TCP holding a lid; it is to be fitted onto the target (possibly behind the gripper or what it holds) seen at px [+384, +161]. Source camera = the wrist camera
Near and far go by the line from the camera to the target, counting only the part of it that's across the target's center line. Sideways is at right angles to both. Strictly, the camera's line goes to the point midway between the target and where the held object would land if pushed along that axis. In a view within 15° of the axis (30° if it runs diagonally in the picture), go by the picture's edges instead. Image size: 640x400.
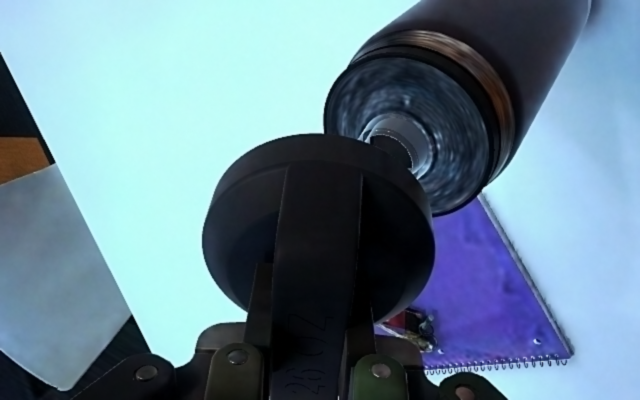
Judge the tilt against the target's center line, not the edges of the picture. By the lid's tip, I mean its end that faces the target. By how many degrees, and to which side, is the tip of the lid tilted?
23° to the left
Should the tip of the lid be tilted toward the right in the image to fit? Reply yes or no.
yes
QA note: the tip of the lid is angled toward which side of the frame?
Left
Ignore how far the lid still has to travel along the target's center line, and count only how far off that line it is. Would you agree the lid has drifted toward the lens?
No
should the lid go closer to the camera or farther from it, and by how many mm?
closer to the camera, 2.8 mm
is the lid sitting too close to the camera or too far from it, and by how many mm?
too far from the camera, 2.8 mm
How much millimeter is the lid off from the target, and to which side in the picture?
1.7 mm to the left
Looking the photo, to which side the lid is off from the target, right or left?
Left
